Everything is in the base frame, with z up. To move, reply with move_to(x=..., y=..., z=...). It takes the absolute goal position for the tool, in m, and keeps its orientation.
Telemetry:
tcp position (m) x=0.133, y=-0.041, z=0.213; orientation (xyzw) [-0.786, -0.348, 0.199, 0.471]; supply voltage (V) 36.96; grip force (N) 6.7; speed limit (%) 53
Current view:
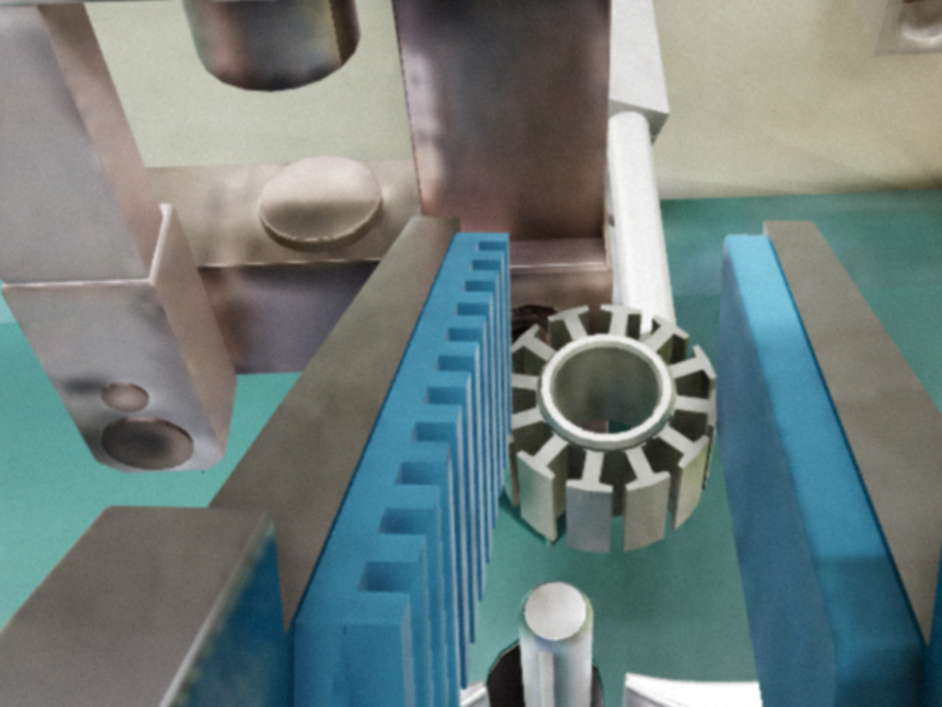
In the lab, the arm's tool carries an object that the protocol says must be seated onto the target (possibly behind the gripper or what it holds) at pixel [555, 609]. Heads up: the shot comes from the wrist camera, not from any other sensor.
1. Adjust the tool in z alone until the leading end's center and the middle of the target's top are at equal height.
move_to(x=0.133, y=-0.041, z=0.190)
